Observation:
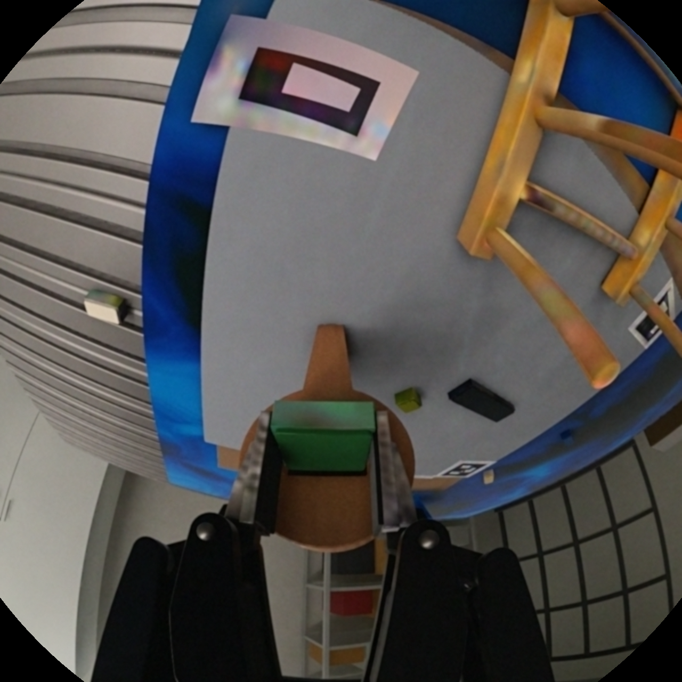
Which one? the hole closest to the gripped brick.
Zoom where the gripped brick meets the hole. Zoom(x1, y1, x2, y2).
zoom(260, 350, 420, 510)
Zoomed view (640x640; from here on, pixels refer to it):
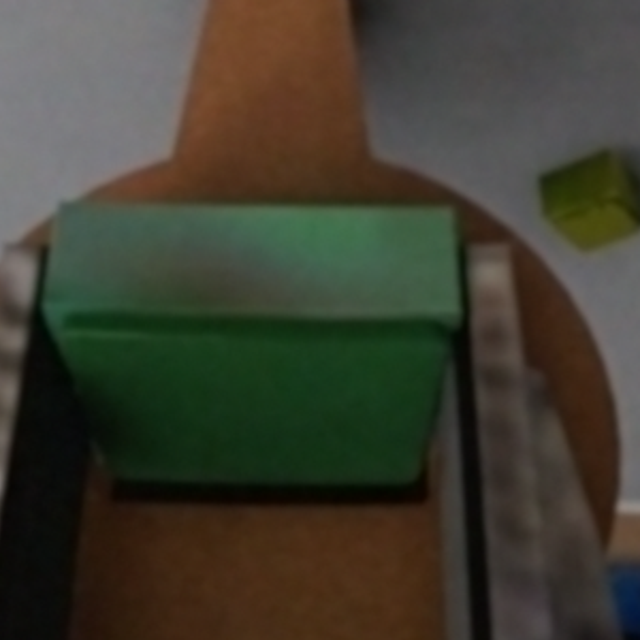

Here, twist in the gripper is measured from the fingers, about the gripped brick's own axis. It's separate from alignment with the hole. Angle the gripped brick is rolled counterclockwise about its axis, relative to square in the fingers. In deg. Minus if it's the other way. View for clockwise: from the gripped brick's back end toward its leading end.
0.5

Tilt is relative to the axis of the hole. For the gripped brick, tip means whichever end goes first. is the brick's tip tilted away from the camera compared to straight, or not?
no

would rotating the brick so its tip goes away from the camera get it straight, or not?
yes

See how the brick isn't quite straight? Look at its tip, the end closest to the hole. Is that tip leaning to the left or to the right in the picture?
Left

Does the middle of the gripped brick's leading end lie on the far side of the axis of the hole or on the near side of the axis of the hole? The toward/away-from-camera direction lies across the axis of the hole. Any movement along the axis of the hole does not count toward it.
near side

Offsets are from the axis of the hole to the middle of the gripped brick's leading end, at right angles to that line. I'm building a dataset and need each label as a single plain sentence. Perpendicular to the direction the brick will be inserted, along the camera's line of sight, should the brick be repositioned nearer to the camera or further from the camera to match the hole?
It should be repositioned further from the camera.
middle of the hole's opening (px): (259, 434)
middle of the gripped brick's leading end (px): (262, 435)
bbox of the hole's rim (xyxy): [79, 362, 439, 503]
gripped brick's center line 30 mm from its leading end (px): (253, 279)
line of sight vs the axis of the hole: 21.6 degrees
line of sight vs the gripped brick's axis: 24.0 degrees
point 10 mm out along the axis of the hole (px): (251, 397)
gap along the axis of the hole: 4.3 mm
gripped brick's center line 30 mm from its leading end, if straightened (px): (233, 296)
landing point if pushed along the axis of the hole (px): (265, 450)
